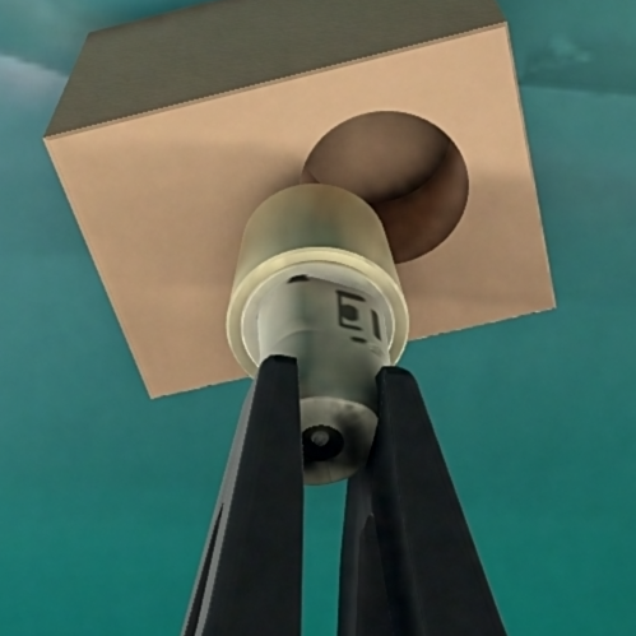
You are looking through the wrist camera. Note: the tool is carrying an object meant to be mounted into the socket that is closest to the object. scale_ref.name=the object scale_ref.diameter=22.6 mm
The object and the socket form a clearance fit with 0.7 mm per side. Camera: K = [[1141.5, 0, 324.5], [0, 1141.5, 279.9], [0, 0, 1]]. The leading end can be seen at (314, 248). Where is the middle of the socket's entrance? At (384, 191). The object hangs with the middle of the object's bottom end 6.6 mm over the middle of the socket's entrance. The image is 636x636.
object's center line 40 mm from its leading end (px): (323, 437)
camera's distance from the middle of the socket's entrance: 15.9 cm
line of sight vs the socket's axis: 27.1 degrees
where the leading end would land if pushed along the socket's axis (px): (313, 225)
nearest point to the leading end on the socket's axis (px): (388, 213)
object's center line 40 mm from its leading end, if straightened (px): (323, 434)
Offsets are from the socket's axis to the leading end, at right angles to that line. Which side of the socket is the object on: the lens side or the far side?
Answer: the far side
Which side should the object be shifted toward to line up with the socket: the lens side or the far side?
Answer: the lens side
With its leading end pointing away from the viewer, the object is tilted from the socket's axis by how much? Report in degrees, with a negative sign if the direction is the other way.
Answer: -0.6
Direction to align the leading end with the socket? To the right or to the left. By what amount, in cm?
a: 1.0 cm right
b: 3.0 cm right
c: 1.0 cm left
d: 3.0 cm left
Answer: a
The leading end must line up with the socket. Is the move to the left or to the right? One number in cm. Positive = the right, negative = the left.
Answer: 1.0
